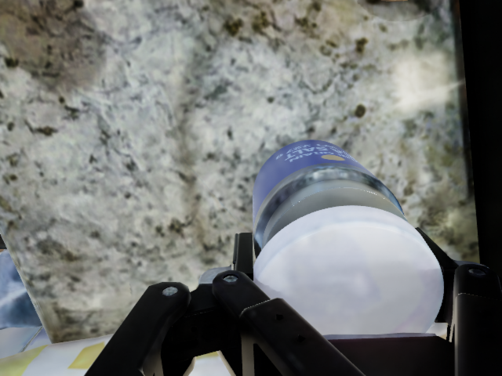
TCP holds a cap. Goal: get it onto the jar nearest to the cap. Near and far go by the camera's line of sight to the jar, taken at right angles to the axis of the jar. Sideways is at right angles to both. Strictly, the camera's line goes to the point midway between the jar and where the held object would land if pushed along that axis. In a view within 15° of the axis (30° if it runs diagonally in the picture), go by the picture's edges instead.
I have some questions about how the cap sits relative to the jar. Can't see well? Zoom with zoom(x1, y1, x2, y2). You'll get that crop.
zoom(140, 66, 450, 376)
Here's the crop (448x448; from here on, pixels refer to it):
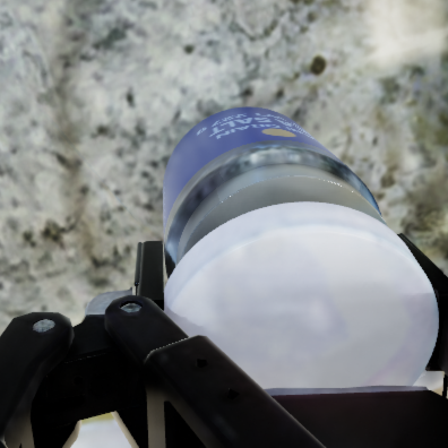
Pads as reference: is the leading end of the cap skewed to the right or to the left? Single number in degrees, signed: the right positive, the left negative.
-0.1
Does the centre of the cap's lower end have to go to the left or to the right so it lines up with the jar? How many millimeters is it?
right, 3.6 mm
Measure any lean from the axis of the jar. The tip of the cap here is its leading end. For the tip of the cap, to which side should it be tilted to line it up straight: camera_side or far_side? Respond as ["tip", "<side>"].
["tip", "far_side"]
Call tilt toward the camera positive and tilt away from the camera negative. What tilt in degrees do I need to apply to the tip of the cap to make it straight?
-7.9°
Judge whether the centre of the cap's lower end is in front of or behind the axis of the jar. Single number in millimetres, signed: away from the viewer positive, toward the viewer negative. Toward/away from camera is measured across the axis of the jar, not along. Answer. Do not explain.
4.6
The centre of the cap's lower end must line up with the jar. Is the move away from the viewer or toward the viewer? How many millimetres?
toward, 4.6 mm
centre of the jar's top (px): (287, 280)
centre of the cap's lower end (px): (288, 316)
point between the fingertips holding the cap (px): (264, 260)
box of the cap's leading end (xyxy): [159, 201, 421, 409]
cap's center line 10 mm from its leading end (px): (297, 343)
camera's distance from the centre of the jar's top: 15.1 cm
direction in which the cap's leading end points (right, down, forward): [-0.01, -0.43, 0.91]
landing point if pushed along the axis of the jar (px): (281, 300)
